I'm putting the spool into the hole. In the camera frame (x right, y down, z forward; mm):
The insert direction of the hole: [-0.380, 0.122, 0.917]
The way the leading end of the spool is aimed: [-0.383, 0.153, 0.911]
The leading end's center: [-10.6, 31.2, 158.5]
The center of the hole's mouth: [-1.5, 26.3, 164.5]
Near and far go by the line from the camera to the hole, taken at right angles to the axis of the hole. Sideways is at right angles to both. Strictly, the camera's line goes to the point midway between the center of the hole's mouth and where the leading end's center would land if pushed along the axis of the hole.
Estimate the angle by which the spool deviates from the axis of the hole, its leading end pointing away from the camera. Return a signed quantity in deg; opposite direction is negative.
0.0
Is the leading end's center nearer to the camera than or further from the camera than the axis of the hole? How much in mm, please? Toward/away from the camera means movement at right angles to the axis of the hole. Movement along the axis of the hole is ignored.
10 mm nearer
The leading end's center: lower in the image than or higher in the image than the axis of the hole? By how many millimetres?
7 mm lower
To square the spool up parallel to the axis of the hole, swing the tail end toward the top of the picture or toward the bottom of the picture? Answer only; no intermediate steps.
down
